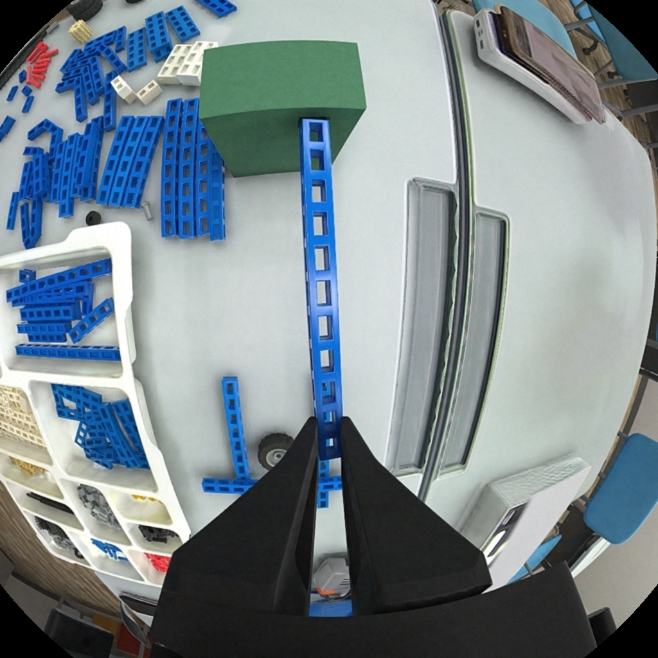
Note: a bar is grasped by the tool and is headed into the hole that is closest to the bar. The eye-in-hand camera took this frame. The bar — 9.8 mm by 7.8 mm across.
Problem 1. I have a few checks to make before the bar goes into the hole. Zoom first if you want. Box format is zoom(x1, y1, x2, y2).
zoom(230, 90, 370, 230)
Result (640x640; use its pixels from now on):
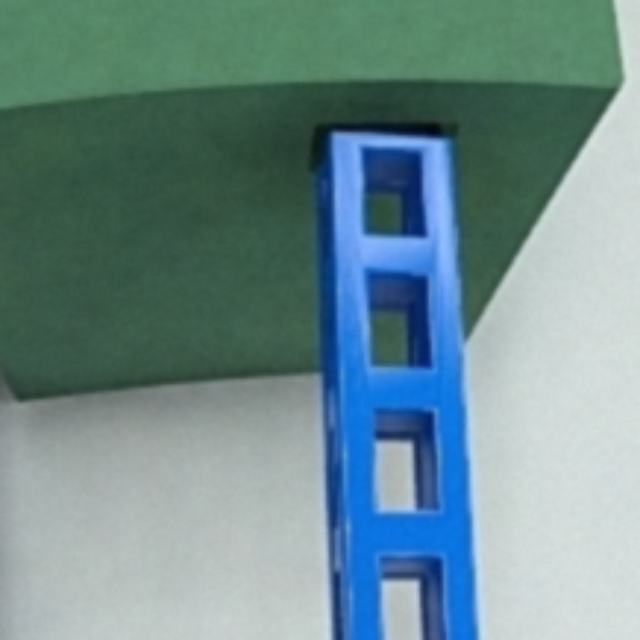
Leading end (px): [381, 155]
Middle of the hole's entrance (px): [381, 148]
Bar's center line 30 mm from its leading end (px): [396, 486]
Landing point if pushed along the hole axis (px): [379, 116]
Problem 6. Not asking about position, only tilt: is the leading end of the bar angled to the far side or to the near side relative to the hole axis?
Far side
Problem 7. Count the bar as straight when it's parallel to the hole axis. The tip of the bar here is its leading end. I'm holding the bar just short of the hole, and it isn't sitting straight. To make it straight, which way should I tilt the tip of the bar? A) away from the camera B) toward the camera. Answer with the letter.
B
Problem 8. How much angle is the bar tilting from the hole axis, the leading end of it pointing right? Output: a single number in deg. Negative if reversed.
1.5
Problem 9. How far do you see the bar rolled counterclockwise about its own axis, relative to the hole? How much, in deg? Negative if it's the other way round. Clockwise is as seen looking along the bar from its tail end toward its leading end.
-4.3
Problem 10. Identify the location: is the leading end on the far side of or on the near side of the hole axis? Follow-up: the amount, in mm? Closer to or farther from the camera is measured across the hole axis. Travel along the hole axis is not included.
Near side, 6.2 mm
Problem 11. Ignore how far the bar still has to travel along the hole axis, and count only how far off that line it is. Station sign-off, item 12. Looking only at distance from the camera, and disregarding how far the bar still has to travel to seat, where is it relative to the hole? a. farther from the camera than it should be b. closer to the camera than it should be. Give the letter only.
b
